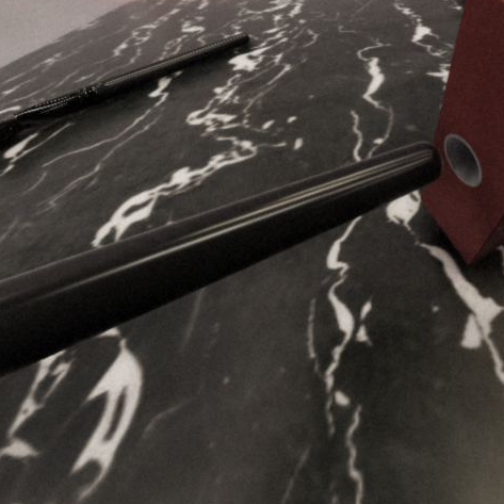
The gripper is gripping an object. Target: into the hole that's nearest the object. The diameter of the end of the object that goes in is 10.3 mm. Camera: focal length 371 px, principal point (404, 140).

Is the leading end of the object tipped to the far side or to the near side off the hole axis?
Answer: far side

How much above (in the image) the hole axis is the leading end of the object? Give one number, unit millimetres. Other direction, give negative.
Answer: +3.0

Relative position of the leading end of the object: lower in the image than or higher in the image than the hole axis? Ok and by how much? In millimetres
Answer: higher, 3.0 mm

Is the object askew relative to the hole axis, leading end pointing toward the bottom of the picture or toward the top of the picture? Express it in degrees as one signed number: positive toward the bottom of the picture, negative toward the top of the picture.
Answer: +5.2

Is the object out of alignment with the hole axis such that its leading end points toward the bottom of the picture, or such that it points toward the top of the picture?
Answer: down
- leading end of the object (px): (437, 157)
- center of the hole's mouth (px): (461, 160)
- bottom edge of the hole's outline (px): (474, 183)
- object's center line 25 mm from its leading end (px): (326, 201)
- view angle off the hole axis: 62.3°
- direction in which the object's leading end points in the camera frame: [0.85, -0.30, 0.43]
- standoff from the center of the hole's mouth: 4.7 mm
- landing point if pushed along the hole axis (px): (455, 148)
